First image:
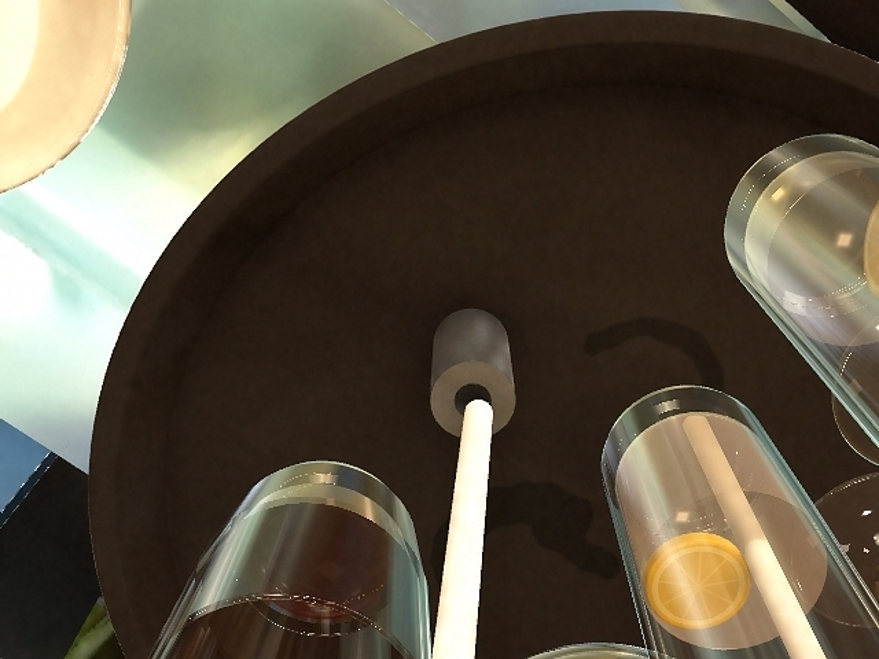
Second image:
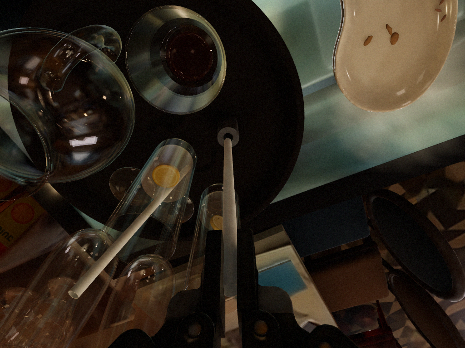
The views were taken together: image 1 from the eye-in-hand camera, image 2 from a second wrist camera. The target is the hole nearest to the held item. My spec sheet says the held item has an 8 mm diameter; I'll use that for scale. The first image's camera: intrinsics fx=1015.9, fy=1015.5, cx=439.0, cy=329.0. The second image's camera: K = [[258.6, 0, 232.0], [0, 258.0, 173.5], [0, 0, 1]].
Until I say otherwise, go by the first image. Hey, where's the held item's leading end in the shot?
(478, 412)

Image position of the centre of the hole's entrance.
(472, 401)

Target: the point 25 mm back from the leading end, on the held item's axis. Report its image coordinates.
(474, 454)

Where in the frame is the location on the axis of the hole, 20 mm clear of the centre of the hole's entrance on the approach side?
(473, 430)

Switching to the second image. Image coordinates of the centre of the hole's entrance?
(228, 137)

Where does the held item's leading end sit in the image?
(227, 141)

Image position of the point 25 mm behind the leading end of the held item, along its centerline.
(227, 148)

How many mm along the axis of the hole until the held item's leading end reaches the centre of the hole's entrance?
8.2 mm

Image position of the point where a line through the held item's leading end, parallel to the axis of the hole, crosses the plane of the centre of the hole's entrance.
(227, 138)

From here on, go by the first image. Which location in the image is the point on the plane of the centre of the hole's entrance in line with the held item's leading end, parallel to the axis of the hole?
(478, 400)

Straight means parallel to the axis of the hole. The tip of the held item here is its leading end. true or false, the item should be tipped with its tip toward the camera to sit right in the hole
false

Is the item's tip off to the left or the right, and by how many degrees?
The right, 4°

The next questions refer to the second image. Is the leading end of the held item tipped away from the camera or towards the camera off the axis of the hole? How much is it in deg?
4° away

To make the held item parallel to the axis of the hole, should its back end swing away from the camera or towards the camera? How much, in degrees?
4° away
